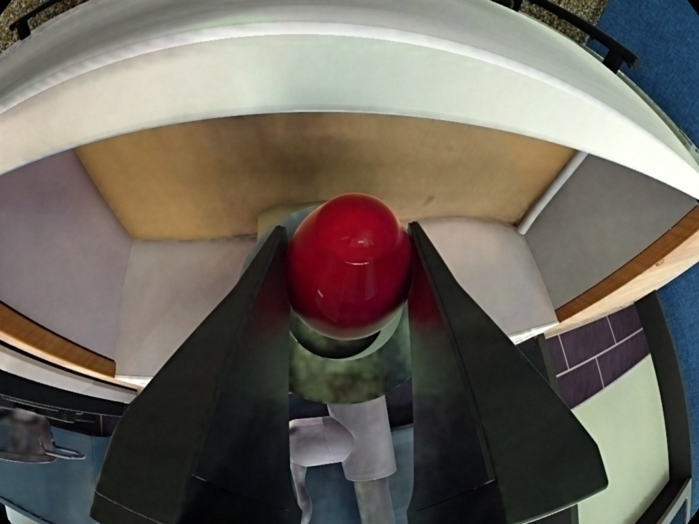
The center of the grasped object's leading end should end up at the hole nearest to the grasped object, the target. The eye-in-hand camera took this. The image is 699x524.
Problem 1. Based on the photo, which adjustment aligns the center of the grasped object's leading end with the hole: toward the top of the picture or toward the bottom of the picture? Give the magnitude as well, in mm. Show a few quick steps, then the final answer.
Leading end at (346, 282), hole at (342, 297)
Gap along the axis ≈ 4.9 mm
Pushed straight in, it lands at (344, 285)
Its miss has a component of 11.8 px toward the top of the picture
Scale that way ≈ 2.76 px/mm
Offset = 11.8 / 2.76 = 4.3 mm
Answer: 4.3 mm down
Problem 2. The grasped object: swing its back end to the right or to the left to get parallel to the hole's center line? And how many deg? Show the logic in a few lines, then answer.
Leading end at (346, 282)
30 mm back along its center line: (354, 241)
If it were straight, that would be at (361, 253)
The difference has a component of 6.3 px to the left
At about 4.04 px/mm, that's 6.3 / 4.04 = 1.6 mm
Its back end leans asin(1.6 / 30) = 3° that way, so its leading end points to the right
Answer: 3° right
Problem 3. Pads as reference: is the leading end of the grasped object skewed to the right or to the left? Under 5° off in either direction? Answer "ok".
Left
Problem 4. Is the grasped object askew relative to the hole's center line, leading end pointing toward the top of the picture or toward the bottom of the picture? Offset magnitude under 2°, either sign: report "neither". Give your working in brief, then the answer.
Leading end at (346, 282)
30 mm back along its center line: (354, 241)
If it were straight, that would be at (361, 253)
The difference has a component of 11.6 px toward the top of the picture
At about 3.83 px/mm, that's 11.6 / 3.83 = 3.0 mm
Its back end leans asin(3.0 / 30) = 6° that way, so its leading end points toward the bottom of the picture
Answer: Down
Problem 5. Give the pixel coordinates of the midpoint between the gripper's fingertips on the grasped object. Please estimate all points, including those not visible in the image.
(348, 239)
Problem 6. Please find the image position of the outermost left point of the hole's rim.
(279, 294)
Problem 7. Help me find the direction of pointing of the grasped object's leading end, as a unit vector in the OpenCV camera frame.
[-0.08, 0.40, 0.91]
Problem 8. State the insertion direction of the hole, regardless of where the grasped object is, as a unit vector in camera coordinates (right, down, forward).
[-0.13, 0.30, 0.94]
